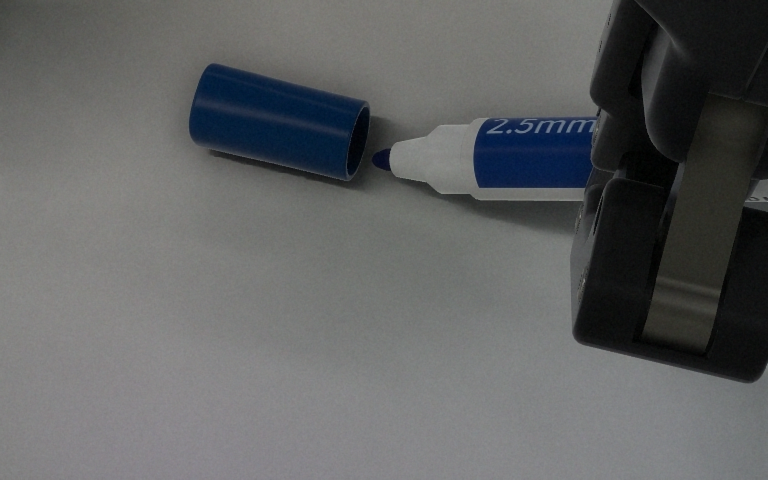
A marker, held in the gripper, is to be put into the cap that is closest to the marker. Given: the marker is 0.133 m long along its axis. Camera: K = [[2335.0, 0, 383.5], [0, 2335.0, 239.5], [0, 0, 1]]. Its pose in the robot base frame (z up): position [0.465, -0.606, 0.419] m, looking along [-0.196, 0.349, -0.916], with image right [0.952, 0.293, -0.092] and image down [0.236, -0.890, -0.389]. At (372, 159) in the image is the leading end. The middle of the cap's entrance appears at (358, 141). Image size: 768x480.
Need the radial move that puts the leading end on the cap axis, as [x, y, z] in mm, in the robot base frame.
[0.0, 2.9, 0.6]
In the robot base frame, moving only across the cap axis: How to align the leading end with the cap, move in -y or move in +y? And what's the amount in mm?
+y, 2.9 mm
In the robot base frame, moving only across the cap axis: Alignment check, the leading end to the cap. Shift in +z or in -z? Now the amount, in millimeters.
+z, 0.6 mm
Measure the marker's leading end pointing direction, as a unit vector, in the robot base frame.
[-0.92, -0.06, -0.39]
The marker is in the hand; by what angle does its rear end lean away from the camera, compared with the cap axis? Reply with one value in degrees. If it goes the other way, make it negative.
-21
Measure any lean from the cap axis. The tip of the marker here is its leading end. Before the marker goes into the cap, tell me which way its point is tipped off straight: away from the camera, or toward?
Away
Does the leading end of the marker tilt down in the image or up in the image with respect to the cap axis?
Down
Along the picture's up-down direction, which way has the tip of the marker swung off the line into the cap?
Downward
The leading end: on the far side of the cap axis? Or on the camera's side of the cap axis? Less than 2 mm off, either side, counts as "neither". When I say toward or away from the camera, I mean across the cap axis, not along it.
neither
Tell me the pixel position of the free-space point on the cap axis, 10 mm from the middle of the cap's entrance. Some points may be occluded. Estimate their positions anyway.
(407, 153)
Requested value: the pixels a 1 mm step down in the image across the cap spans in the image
5.1
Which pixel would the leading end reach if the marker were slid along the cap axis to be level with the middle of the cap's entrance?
(354, 155)
